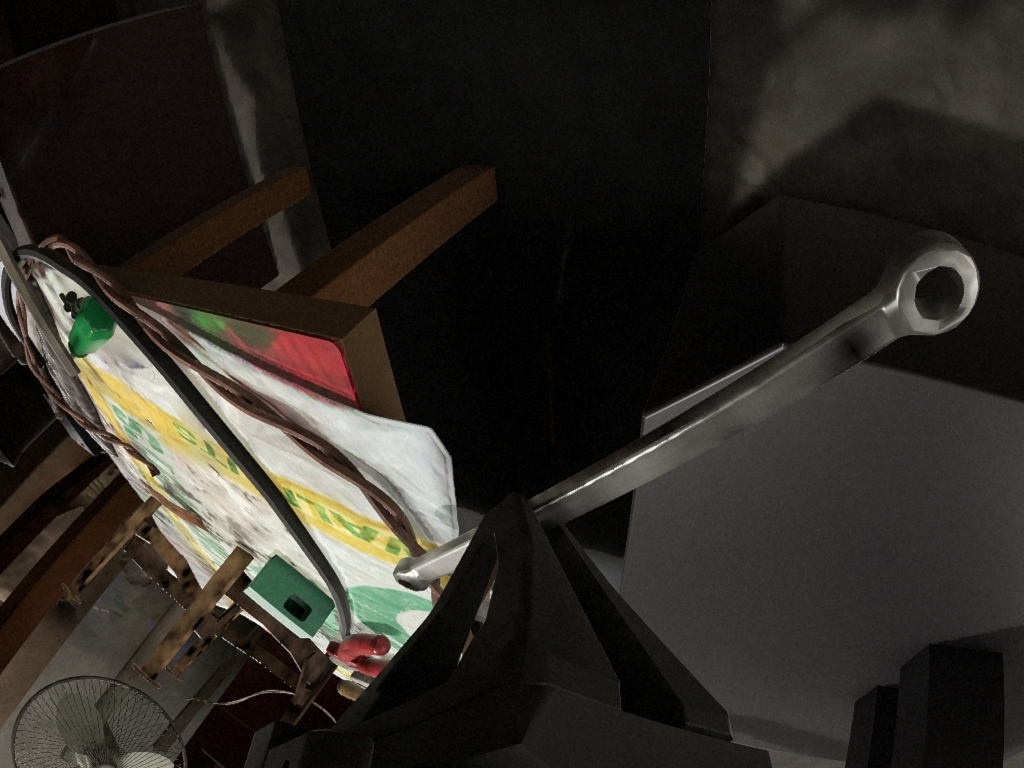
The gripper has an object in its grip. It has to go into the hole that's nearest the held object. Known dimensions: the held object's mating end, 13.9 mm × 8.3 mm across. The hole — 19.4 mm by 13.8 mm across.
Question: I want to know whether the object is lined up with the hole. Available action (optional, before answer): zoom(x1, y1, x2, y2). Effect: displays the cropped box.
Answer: zoom(270, 450, 530, 710)
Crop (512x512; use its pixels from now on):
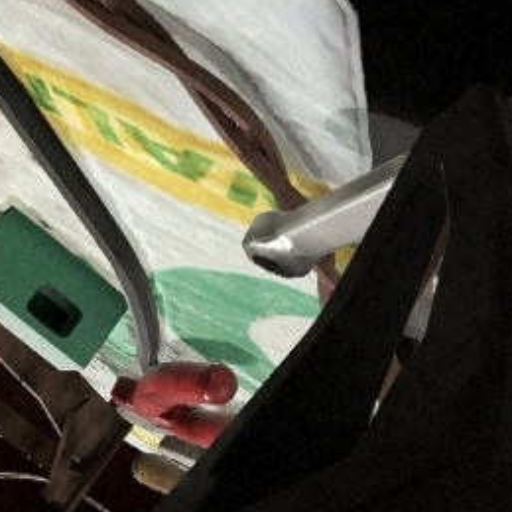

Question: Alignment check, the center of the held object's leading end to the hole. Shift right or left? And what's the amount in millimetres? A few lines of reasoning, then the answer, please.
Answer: Leading end at [264, 253], hole at [54, 310]
Gap along the axis ≈ 201.7 mm
Pushed straight in, it lands at [53, 311]
Its miss has a component of 1.2 px left
Scale that way ≈ 2.68 px/mm
Offset = 1.2 / 2.68 = 0.4 mm
Final answer: 0.4 mm right

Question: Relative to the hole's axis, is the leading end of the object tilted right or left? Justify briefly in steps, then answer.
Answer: Leading end at [264, 253]
30 mm back along its center line: [345, 216]
If it were straight, that would be at [333, 232]
The difference has a component of 12.4 px right
At about 5.37 px/mm, that's 12.4 / 5.37 = 2.3 mm
Its rear end leans asin(2.3 / 30) = 4° that way, so its leading end points left
Final answer: Left

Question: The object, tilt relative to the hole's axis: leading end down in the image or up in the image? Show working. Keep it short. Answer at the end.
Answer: Leading end at [264, 253]
30 mm back along its center line: [345, 216]
If it were straight, that would be at [333, 232]
The difference has a component of 17.2 px up in the image
At about 5.73 px/mm, that's 17.2 / 5.73 = 3.0 mm
Its rear end leans asin(3.0 / 30) = 6° that way, so its leading end points down in the image
Final answer: Down

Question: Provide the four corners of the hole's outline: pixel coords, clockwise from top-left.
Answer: [44, 279], [85, 313], [64, 341], [22, 308]

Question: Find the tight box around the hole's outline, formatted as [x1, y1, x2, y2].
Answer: [22, 279, 85, 341]

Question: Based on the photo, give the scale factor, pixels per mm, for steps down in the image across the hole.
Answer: 2.7

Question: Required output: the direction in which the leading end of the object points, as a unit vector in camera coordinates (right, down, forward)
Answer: [-0.61, 0.49, 0.62]

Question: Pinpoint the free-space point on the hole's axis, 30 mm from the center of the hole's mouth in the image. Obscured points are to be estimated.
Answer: [72, 306]
